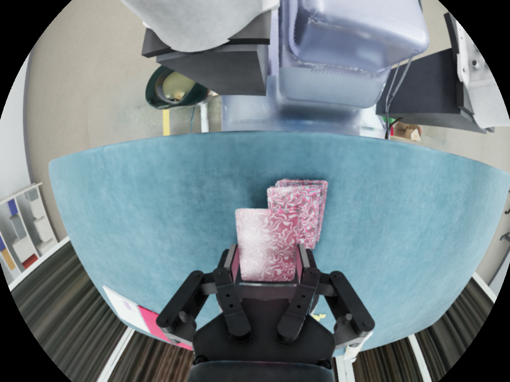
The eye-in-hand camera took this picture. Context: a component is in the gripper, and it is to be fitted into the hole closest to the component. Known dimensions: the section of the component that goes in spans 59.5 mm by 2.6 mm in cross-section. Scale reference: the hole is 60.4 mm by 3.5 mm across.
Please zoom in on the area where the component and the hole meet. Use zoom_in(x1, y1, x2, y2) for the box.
zoom_in(220, 190, 340, 310)
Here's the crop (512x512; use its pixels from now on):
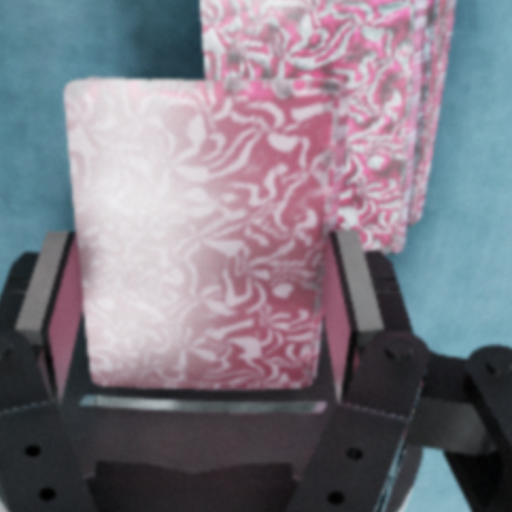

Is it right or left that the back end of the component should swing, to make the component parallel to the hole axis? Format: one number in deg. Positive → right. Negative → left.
0

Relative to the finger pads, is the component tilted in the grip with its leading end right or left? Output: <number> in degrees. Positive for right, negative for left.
-1

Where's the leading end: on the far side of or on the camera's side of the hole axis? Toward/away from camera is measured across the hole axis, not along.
Far side

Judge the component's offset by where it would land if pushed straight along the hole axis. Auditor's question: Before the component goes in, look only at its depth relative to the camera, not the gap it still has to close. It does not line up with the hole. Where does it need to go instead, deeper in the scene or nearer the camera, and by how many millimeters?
Nearer the camera, 3.5 mm

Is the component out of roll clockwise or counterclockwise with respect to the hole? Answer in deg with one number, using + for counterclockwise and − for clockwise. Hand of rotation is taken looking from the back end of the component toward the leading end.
+1

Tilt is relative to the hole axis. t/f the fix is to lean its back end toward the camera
true

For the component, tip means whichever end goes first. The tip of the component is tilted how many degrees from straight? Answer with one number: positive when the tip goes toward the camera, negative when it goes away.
+2°
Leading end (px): [204, 388]
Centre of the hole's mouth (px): [203, 406]
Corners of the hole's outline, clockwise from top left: [90, 395], [317, 402], [318, 412], [88, 405]
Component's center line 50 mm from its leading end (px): [207, 239]
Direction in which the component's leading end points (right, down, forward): [0.02, 0.95, 0.31]
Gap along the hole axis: 3.3 mm
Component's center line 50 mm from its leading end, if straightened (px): [208, 242]
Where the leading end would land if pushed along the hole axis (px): [203, 396]
